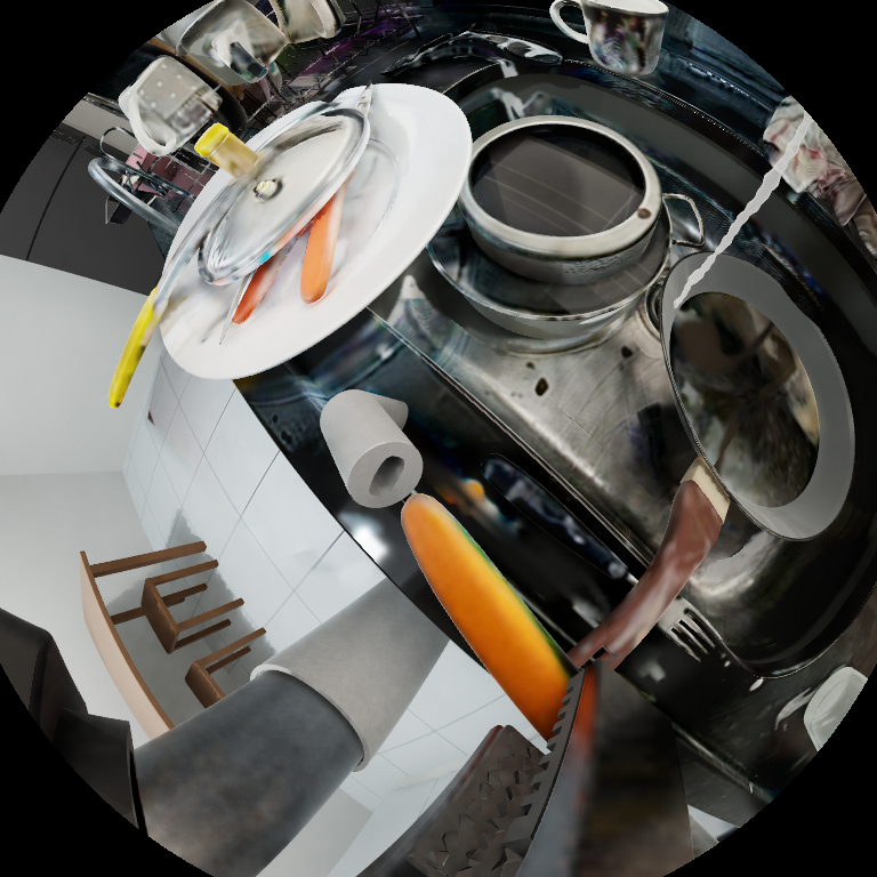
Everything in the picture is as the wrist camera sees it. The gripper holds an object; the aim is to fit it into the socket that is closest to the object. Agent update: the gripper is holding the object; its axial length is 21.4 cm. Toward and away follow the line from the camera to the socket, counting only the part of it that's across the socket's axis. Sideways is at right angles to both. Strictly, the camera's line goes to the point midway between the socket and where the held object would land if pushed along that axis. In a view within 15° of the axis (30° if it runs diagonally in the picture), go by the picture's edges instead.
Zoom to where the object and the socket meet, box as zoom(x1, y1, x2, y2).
zoom(230, 360, 580, 710)
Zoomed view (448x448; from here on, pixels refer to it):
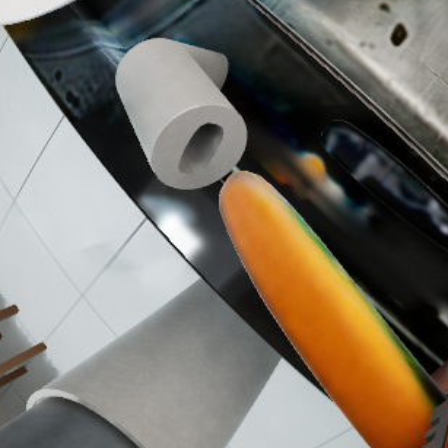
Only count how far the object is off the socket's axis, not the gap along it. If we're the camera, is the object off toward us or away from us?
toward us
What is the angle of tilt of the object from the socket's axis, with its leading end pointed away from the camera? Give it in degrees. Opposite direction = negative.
1
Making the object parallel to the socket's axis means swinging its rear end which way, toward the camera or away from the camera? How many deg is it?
Away, 1°
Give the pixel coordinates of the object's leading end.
(232, 184)
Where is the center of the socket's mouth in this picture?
(201, 149)
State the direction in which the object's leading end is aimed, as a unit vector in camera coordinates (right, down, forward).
[-0.47, -0.49, 0.74]
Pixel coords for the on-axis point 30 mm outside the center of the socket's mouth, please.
(248, 222)
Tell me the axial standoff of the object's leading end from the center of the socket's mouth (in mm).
22.2 mm
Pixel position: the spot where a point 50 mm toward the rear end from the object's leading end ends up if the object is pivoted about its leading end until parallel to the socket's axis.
(357, 355)
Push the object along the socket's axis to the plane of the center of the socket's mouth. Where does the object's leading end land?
(198, 133)
